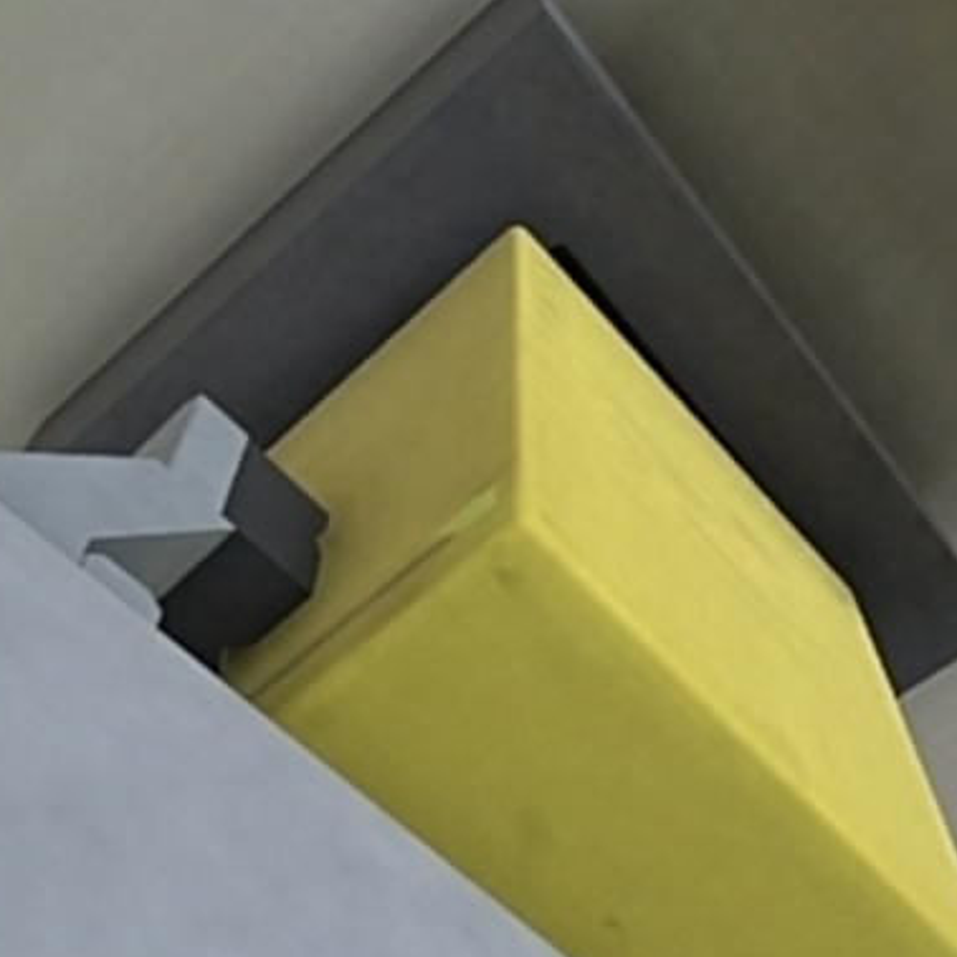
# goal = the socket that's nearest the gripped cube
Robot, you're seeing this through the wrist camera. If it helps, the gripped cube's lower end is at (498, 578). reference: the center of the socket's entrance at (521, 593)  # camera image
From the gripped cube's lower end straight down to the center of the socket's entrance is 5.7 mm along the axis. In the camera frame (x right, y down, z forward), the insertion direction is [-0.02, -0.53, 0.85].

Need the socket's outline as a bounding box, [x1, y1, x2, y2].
[166, 239, 864, 861]

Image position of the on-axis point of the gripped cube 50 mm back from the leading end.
(494, 869)

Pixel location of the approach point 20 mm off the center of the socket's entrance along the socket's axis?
(528, 681)

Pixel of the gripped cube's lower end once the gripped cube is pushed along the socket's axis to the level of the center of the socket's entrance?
(497, 556)

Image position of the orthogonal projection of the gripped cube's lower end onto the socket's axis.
(523, 616)

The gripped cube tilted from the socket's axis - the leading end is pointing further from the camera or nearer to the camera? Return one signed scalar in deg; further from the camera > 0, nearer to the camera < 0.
-1

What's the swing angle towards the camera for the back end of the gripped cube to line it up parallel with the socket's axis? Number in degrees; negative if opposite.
1

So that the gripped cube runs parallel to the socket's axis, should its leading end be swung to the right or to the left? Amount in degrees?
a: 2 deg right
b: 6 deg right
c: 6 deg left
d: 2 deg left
d

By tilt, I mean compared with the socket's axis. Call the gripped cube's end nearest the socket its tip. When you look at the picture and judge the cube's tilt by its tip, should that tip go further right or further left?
The tip should go further left.

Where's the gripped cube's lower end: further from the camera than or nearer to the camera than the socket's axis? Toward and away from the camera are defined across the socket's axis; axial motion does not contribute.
nearer

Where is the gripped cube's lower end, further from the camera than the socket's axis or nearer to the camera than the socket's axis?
nearer

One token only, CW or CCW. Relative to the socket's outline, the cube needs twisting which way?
CW

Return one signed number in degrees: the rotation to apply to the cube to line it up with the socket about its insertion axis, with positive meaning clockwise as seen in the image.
3
